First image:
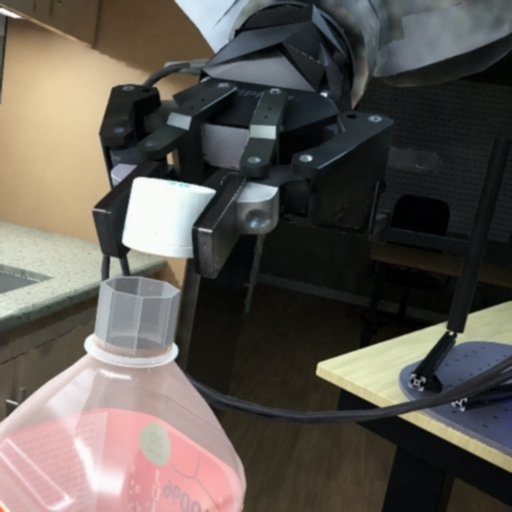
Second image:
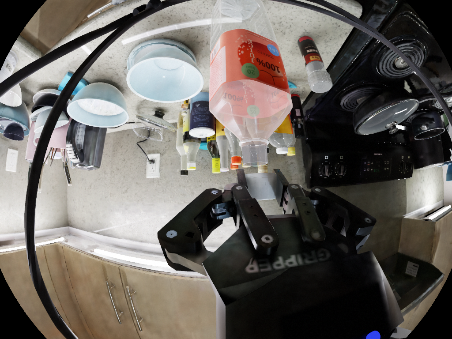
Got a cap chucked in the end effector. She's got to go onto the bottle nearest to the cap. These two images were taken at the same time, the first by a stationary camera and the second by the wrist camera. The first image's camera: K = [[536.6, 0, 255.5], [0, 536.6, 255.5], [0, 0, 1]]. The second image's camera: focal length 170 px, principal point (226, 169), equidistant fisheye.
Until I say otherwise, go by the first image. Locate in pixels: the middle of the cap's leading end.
(167, 248)
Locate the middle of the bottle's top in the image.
(141, 286)
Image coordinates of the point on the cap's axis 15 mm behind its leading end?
(173, 207)
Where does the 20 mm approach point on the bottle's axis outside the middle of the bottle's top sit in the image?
(149, 230)
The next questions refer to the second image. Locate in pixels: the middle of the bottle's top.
(255, 163)
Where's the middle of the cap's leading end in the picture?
(259, 174)
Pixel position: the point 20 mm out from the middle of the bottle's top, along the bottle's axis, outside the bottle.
(256, 183)
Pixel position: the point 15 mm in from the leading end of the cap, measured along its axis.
(260, 190)
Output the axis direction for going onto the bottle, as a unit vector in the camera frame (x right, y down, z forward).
[-0.03, -0.99, 0.13]
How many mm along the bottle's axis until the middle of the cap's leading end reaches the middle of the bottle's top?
12 mm
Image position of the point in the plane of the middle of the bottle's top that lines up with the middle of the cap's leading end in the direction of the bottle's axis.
(258, 161)
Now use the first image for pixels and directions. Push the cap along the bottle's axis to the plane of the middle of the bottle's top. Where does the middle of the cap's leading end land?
(162, 280)
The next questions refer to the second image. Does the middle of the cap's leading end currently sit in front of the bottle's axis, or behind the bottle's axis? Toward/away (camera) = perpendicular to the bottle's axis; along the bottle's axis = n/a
In front
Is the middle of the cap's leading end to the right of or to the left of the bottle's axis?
Right
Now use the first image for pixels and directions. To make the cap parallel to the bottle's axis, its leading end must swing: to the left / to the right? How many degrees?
0 degrees
